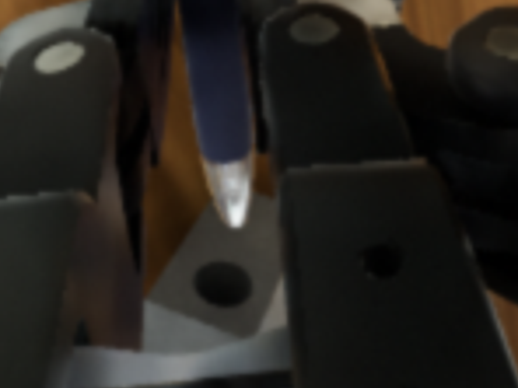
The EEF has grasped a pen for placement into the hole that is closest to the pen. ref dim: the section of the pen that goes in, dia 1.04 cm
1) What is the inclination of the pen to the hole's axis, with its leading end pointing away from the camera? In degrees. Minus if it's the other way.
10
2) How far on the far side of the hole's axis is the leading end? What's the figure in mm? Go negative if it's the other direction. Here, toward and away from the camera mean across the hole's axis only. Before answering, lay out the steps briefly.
Leading end at (235, 219), hole at (223, 283)
Gap along the axis ≈ 11.3 mm
Pushed straight in, it lands at (230, 272)
Its miss has a component of 12.0 px away from the camera
Scale that way ≈ 4.01 px/mm
Offset = 12.0 / 4.01 = 3.0 mm
Answer: 3.0
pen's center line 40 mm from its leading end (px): (213, 37)
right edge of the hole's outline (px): (253, 287)
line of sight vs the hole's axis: 49 degrees
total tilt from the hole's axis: 14 degrees
